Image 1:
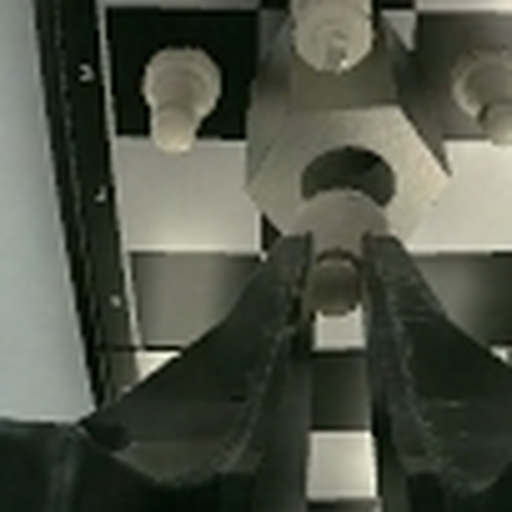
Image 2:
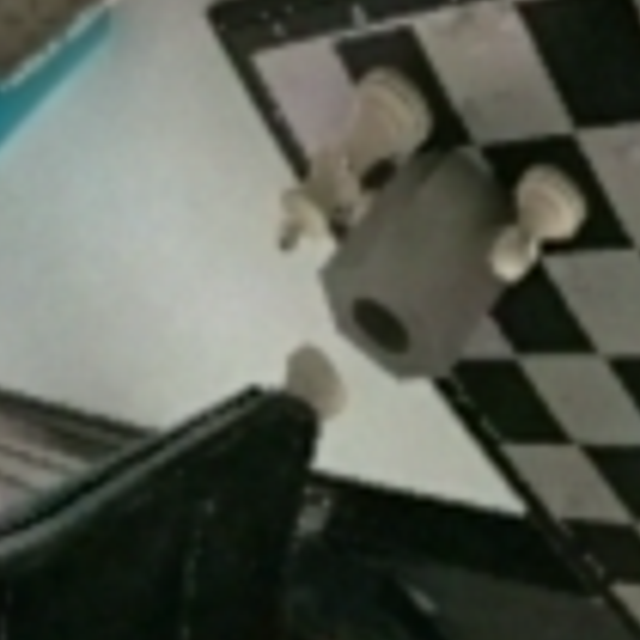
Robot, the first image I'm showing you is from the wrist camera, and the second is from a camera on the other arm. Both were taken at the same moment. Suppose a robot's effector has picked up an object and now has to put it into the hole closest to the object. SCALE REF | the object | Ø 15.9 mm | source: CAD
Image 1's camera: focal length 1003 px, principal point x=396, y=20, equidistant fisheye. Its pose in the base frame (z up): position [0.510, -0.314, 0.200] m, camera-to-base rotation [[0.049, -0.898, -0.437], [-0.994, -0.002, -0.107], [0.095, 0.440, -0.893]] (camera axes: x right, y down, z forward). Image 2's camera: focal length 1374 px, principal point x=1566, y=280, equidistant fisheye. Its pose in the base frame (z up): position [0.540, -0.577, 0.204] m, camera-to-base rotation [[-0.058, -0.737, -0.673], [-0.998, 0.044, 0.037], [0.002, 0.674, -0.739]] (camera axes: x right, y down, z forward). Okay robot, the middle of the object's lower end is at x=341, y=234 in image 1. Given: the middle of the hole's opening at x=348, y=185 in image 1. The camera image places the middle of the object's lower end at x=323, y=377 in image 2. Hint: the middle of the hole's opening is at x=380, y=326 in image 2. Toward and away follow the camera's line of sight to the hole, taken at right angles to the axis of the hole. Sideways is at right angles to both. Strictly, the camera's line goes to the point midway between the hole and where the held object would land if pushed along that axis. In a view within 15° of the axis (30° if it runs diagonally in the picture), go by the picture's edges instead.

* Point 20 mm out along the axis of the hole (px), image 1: x=355, y=258
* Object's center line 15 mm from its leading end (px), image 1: x=336, y=273
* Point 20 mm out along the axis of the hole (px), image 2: x=333, y=395
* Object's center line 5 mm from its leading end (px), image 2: x=307, y=389
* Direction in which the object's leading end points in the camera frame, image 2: [0.12, -0.45, 0.89]
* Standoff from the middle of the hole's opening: 18 mm
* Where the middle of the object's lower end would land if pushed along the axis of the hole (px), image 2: x=366, y=314
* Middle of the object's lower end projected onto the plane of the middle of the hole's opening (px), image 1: x=336, y=170

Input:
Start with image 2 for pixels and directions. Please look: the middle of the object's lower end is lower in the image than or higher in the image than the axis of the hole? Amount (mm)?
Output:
4 mm higher

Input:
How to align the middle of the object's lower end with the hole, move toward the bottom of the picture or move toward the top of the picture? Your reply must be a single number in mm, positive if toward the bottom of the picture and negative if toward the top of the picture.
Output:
4

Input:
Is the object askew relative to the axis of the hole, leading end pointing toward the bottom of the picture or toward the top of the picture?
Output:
Down

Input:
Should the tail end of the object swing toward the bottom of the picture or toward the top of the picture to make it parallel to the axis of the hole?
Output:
Down
